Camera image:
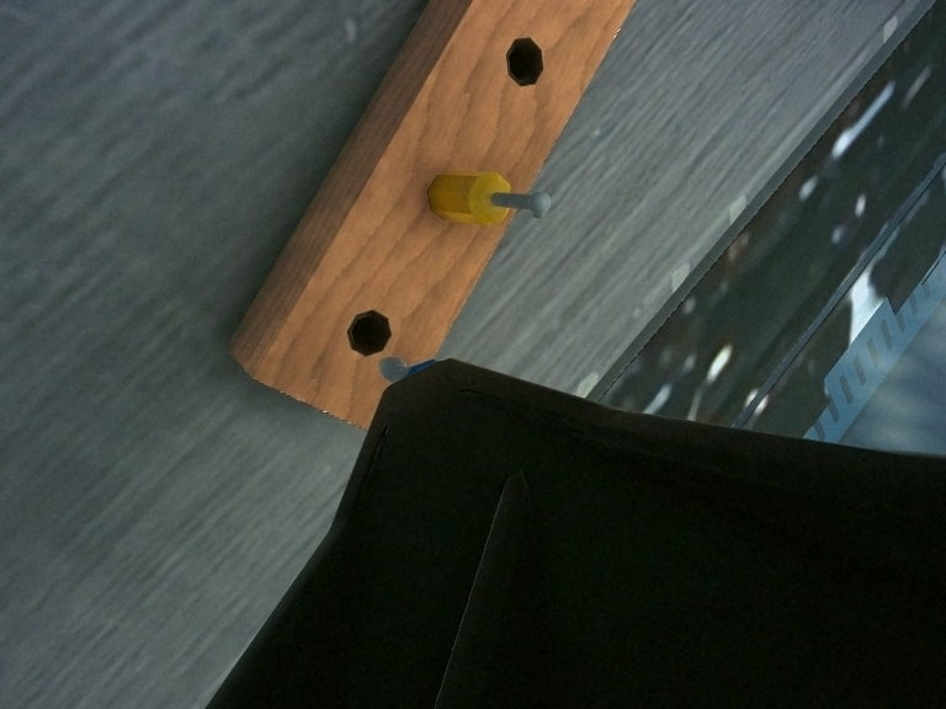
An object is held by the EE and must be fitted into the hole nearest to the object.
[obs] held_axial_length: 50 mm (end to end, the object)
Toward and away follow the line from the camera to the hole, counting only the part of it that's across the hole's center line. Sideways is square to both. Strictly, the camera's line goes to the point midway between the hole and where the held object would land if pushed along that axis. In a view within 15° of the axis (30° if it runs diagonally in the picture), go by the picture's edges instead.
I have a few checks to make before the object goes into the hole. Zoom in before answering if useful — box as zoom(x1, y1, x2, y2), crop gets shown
zoom(300, 280, 450, 430)
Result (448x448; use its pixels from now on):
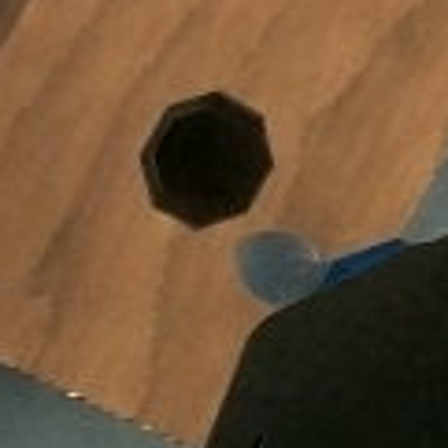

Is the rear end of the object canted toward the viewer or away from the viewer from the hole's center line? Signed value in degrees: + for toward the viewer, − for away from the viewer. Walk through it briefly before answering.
Leading end at (245, 248)
10 mm back along its center line: (319, 291)
If it were straight, that would be at (316, 292)
The difference has a component of 2.0 px away from the viewer
At about 15.54 px/mm, that's 2.0 / 15.54 = 0.1 mm
Its rear end leans asin(0.1 / 10) = 1° that way, so its leading end points toward the viewer
Answer: -1

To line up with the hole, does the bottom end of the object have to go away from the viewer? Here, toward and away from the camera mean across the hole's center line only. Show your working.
Leading end at (245, 248), hole at (207, 161)
Gap along the axis ≈ 13.9 mm
Pushed straight in, it lands at (161, 196)
Its miss has a component of 21.5 px toward the viewer
Scale that way ≈ 13.84 px/mm
Offset = 21.5 / 13.84 = 1.6 mm
Answer: yes

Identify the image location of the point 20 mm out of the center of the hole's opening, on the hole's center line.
(339, 232)

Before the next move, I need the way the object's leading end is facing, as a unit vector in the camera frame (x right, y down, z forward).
[-0.53, -0.23, 0.82]

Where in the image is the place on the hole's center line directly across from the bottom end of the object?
(295, 208)
